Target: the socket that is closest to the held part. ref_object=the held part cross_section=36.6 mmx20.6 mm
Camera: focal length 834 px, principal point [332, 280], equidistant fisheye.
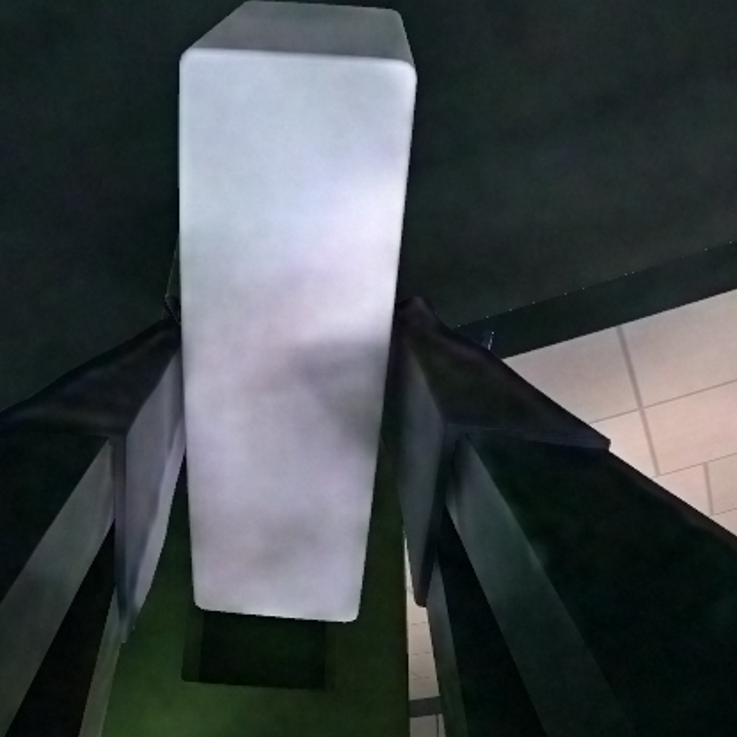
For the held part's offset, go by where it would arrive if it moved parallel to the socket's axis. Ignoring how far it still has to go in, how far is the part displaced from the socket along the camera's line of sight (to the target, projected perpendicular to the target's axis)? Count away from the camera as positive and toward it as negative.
+3.4 mm
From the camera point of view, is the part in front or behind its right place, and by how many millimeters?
Behind, 3.4 mm
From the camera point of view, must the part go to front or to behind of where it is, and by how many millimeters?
To front, 3.4 mm
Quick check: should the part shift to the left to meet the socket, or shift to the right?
It should shift to the left.
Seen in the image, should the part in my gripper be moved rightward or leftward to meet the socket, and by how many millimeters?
Leftward, 3.1 mm
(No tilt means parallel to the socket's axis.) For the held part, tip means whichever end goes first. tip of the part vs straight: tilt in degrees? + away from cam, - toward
-21.2°
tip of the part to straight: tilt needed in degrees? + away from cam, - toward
+21.2°
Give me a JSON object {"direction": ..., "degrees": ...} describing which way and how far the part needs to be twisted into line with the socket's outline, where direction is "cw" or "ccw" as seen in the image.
{"direction": "ccw", "degrees": 3.0}
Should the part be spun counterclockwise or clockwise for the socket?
Counterclockwise
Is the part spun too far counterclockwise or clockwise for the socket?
Clockwise
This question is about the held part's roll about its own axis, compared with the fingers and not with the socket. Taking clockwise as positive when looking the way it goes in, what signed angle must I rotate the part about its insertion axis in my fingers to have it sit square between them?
-3.6°
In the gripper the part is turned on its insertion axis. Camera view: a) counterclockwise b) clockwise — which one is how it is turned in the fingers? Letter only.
b
